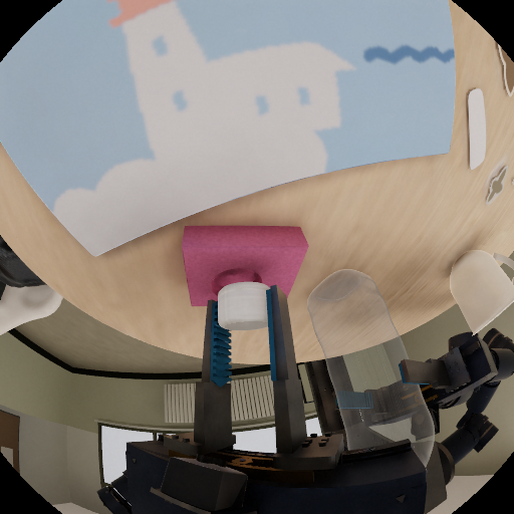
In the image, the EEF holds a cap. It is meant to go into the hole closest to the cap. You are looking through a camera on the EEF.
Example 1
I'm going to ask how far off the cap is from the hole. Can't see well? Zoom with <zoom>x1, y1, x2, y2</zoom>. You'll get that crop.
<zoom>180, 210, 330, 360</zoom>
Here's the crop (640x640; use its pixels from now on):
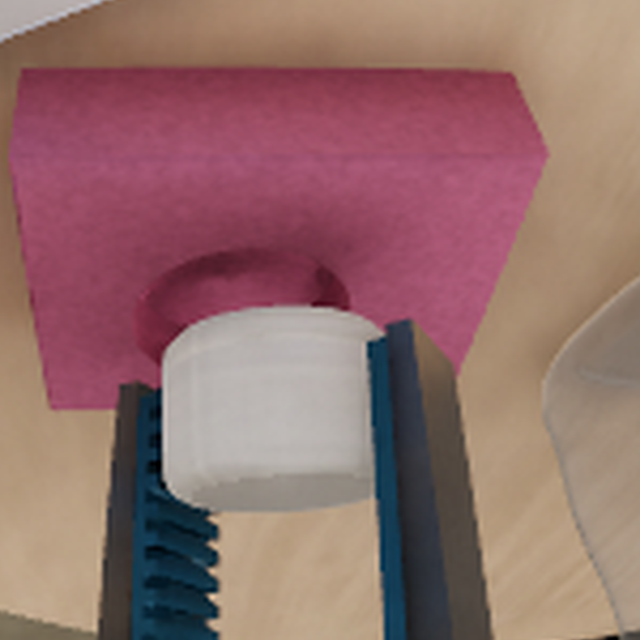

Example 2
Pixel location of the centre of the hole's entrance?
[241, 321]

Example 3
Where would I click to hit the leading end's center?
[277, 344]

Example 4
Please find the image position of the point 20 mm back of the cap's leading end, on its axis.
[286, 482]

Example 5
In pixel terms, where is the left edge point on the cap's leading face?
[166, 350]

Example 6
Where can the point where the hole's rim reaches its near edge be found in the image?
[231, 250]

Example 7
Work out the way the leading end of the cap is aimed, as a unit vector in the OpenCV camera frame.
[-0.07, -0.87, 0.48]

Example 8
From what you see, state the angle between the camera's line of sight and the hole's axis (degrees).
53.6°

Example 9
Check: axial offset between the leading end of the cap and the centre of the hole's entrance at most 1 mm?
no

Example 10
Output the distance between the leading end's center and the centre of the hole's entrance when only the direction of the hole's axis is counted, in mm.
12.5 mm

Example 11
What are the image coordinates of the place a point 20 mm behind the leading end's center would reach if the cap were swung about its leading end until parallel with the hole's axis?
[296, 468]

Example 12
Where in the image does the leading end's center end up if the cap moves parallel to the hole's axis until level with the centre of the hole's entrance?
[267, 277]

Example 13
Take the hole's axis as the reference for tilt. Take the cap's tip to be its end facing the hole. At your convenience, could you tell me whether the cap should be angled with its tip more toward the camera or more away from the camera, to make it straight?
Away

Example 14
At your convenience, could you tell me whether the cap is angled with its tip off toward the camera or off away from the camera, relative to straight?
Toward

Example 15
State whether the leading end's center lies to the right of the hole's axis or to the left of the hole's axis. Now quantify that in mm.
right, 4.9 mm

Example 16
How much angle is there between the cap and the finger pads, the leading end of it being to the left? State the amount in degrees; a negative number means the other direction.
-0.1

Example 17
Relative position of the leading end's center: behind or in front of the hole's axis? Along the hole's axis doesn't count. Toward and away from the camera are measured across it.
in front

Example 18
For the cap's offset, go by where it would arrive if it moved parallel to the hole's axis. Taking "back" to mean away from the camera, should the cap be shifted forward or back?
back
